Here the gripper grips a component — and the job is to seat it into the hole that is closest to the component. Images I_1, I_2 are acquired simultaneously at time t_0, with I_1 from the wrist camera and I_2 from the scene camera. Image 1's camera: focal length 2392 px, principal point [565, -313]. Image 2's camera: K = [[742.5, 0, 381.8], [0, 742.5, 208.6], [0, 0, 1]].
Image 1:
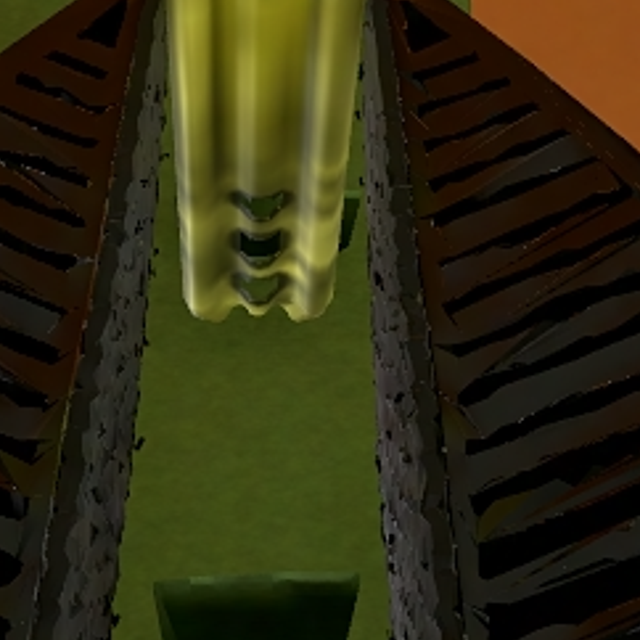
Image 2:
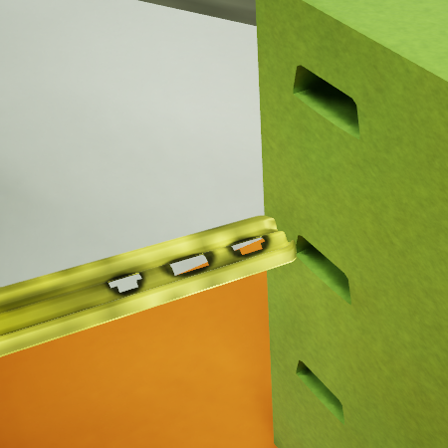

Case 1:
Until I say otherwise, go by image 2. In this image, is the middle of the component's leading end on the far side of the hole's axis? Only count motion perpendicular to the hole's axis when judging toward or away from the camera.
No

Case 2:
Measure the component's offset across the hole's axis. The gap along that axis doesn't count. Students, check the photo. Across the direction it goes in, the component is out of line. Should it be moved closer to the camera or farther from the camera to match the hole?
Farther

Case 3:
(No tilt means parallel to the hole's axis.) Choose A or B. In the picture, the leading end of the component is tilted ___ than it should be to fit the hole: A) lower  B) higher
A

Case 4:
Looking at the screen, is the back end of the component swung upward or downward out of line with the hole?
upward

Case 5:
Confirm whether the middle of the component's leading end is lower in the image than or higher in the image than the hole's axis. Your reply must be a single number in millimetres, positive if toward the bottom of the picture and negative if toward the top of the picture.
-8.8

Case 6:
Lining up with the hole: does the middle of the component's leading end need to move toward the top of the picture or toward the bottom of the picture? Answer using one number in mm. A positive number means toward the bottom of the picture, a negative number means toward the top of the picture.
+8.8

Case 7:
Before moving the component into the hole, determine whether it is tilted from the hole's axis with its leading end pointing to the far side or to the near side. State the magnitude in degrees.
0.1° to the near side
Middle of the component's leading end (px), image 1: [258, 311]
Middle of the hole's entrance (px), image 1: [266, 223]
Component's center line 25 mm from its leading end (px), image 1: [260, 220]
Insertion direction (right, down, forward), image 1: [-0.02, 0.59, 0.81]
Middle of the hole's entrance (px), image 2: [322, 267]
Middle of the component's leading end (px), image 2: [283, 233]
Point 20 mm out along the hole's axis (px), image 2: [233, 311]
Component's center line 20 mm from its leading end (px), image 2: [176, 265]
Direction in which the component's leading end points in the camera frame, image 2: [0.80, -0.25, 0.54]
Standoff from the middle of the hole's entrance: 8.7 mm
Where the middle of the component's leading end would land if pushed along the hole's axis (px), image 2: [322, 215]
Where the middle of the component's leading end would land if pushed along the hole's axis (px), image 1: [265, 346]
